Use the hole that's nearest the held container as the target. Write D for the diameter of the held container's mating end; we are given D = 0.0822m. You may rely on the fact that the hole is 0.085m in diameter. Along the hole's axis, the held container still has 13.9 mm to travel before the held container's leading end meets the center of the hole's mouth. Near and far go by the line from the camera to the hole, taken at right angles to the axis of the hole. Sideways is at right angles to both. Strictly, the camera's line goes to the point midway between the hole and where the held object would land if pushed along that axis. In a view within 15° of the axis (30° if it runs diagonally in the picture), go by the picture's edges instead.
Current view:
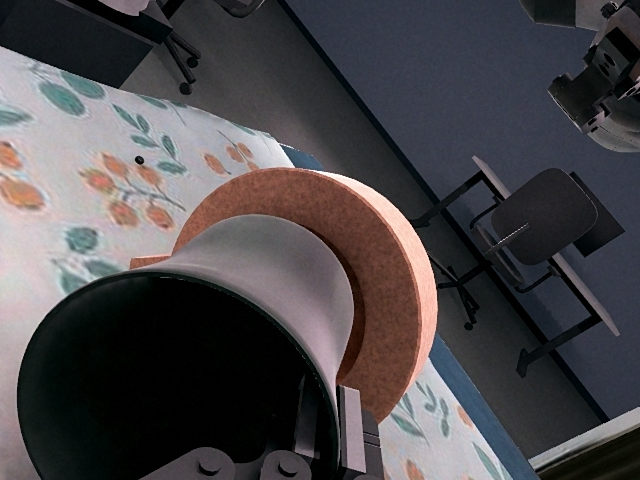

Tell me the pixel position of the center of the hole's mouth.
x=279, y=311
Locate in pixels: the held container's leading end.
x=261, y=304
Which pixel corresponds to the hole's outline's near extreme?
x=358, y=282
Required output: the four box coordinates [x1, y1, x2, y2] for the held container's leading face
[173, 214, 353, 387]
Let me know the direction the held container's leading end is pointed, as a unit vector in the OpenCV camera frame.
[0.14, -0.24, 0.96]
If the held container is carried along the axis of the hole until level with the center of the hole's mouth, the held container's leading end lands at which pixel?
x=276, y=299
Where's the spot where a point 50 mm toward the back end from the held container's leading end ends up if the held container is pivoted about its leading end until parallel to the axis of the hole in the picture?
x=191, y=329
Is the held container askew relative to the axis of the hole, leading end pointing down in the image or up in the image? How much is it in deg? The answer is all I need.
up, 15°
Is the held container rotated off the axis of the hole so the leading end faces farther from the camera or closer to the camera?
farther
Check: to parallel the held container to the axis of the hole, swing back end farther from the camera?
yes
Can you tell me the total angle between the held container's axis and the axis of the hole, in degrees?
18°
